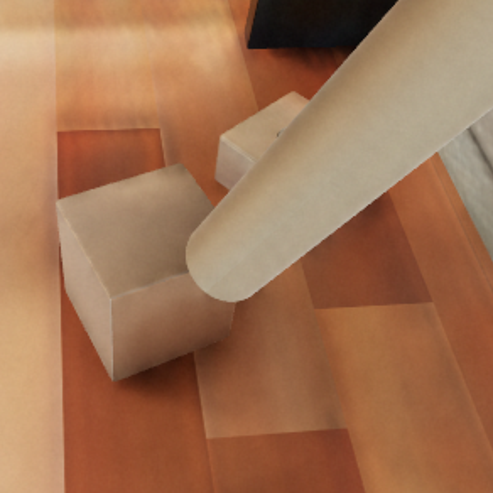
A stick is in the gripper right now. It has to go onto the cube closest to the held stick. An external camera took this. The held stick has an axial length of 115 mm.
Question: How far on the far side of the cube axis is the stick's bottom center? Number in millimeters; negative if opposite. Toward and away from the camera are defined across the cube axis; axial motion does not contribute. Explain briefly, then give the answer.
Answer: Bottom at (224, 262), cube at (149, 224)
Gap along the axis ≈ 6.7 mm
Pushed straight on, it lands at (220, 285)
Its miss has a component of 53.9 px closer to the camera
Scale that way ≈ 3.9 px/mm
Offset = 53.9 / 3.9 = 13.8 mm
So: -13.8
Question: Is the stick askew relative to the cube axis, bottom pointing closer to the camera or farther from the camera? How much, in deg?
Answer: 14° farther
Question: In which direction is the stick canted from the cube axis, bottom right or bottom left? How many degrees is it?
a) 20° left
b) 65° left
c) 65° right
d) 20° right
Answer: a
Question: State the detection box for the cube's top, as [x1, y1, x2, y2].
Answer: [53, 160, 248, 300]
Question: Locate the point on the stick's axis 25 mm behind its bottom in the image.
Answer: (296, 197)
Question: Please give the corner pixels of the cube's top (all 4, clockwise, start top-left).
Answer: (53, 199), (182, 160), (248, 251), (110, 300)
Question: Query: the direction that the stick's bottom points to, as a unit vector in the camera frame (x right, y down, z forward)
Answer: [-0.37, 0.31, 0.88]
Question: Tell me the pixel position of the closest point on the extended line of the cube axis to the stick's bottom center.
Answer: (150, 200)
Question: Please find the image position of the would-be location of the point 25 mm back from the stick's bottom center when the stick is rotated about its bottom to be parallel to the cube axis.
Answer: (242, 154)
